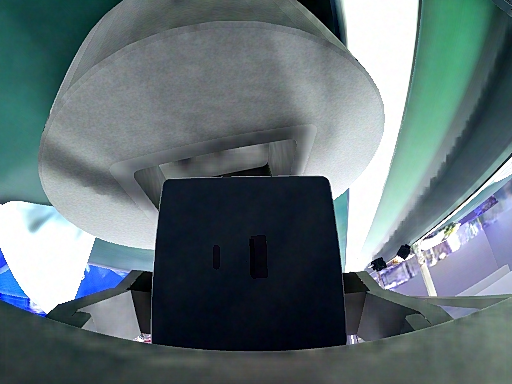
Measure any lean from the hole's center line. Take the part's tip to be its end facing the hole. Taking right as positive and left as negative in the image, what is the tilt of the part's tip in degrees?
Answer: 13°

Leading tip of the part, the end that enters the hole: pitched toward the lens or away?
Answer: Toward the lens

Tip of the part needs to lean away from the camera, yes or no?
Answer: Yes

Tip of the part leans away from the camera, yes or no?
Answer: No

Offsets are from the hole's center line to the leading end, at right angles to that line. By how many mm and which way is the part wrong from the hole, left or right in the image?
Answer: 9.4 mm right

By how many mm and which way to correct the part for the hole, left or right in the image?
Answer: 9.4 mm left
